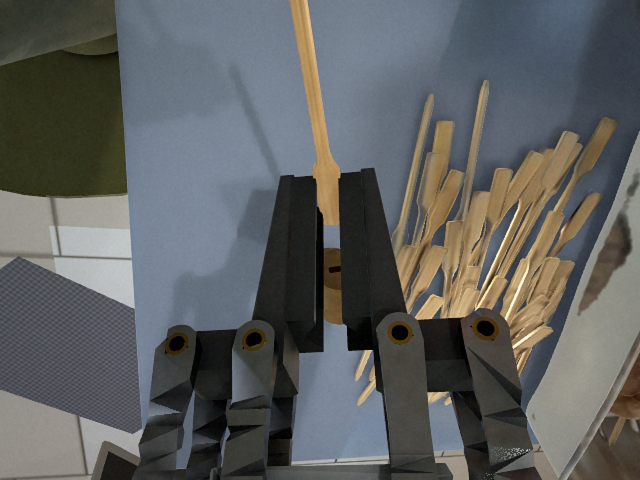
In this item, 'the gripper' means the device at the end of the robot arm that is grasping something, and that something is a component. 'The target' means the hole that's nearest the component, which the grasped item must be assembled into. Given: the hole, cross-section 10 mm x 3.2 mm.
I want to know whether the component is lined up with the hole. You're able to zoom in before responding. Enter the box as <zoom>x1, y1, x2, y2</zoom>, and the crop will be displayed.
<zoom>260, 130, 420, 290</zoom>
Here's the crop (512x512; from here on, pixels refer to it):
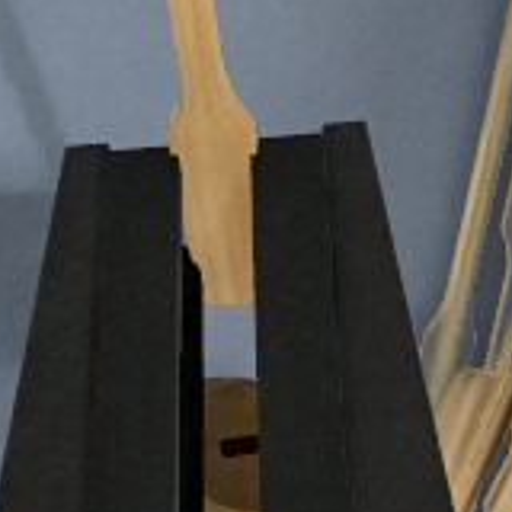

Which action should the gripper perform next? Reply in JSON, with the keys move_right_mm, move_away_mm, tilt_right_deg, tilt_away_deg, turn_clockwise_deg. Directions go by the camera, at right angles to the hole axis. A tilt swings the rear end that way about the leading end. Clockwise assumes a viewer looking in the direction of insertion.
{"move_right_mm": 2.4, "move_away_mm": 0.3, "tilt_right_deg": 6, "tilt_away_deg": 4, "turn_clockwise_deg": -17}

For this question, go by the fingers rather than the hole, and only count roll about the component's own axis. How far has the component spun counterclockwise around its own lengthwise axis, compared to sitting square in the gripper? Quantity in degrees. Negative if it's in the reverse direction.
-7

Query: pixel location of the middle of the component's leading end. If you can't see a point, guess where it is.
(238, 296)

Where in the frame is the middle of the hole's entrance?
(256, 443)

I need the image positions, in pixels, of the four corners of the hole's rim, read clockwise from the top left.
(217, 440), (290, 428), (295, 447), (222, 458)

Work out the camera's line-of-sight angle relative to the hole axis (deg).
37 degrees

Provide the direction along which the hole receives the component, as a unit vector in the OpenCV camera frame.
[0.02, 0.65, 0.76]

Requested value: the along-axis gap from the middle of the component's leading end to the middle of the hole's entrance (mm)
29 mm

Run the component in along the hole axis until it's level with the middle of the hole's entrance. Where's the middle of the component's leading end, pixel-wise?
(238, 445)

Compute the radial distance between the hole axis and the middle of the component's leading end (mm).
2 mm
